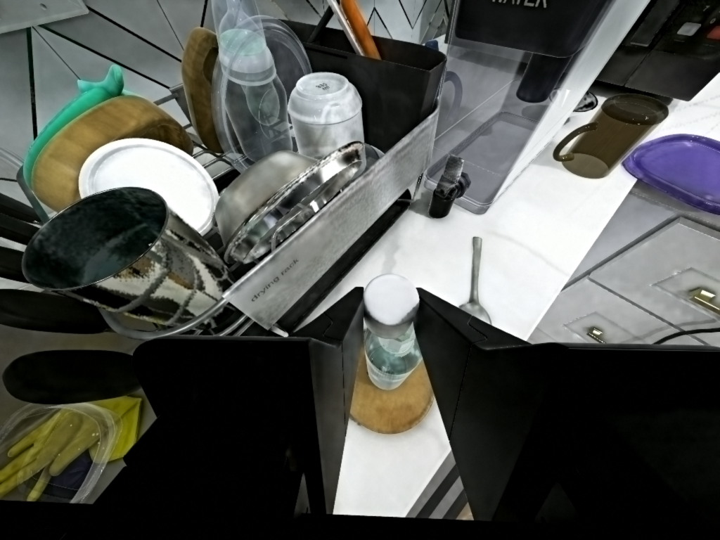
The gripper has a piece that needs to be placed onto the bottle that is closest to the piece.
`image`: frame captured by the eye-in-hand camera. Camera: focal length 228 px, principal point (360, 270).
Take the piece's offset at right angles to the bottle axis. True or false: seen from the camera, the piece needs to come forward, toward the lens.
True

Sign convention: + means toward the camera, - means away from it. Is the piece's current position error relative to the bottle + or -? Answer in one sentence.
The error is -.

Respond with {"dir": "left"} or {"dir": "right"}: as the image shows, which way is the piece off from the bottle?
{"dir": "left"}

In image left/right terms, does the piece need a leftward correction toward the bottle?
No

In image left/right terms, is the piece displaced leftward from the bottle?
Yes
